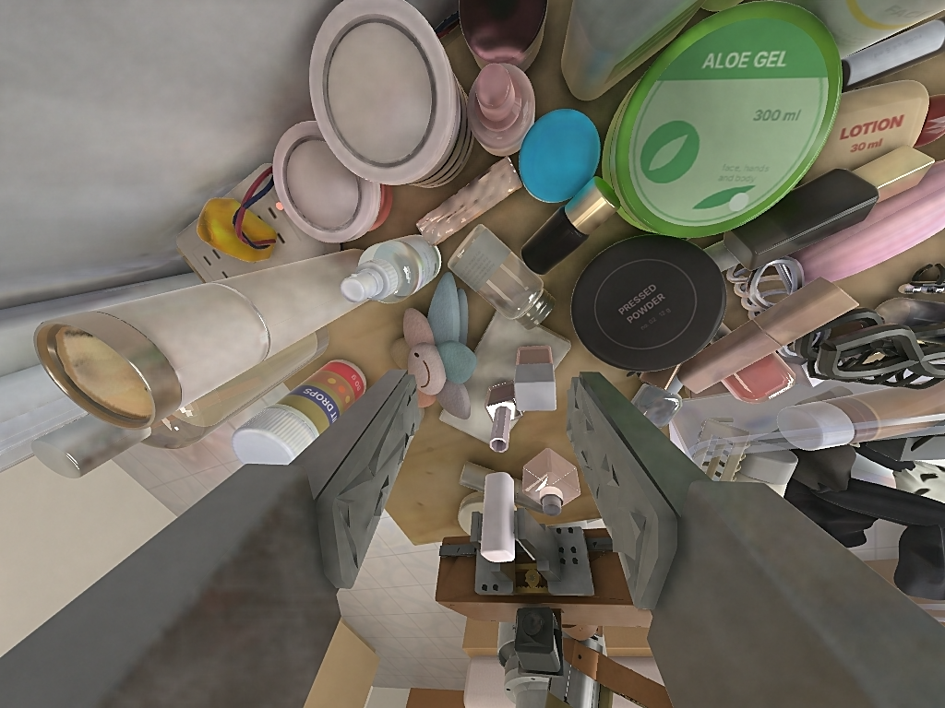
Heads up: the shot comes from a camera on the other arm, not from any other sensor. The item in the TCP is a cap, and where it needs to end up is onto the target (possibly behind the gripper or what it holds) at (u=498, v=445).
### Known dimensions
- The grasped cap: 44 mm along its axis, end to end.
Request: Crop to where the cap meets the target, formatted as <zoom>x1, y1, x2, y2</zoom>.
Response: <zoom>410, 410, 590, 590</zoom>
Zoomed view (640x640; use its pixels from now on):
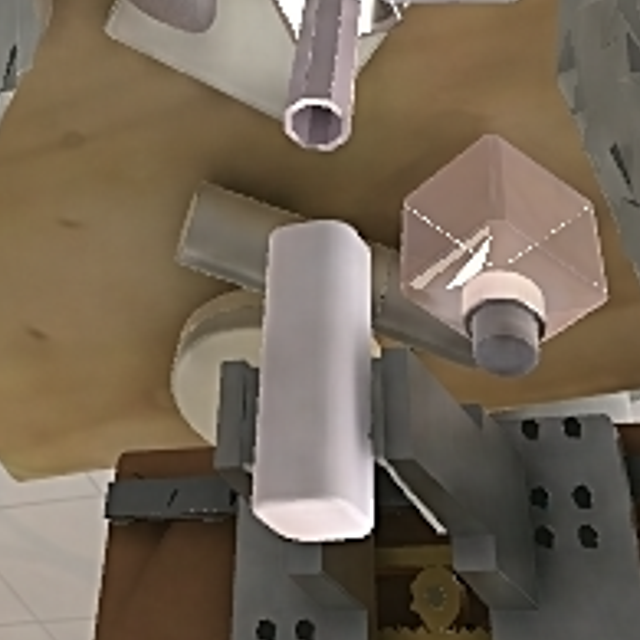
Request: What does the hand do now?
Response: Tilt the cap's back end 5 deg to the left and 13 deg nearer to the camera, pivoting on its leading end. Shift the cap 3.5 mm to the left and 1.3 mm further from the camera. Then guide it straight on.
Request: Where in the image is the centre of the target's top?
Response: (317, 124)
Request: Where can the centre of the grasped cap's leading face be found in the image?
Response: (320, 244)
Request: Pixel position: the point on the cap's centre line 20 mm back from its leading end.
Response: (316, 359)
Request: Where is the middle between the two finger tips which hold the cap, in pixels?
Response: (313, 409)
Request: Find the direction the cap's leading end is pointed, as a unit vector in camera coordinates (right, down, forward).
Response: [0.10, -0.63, 0.77]
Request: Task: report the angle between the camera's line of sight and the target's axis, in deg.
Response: 43
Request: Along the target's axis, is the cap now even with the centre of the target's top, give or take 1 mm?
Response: no
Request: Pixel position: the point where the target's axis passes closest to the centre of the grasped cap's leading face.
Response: (300, 245)
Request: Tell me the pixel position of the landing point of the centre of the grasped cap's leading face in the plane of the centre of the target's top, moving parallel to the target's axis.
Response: (334, 123)
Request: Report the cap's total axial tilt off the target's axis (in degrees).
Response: 14
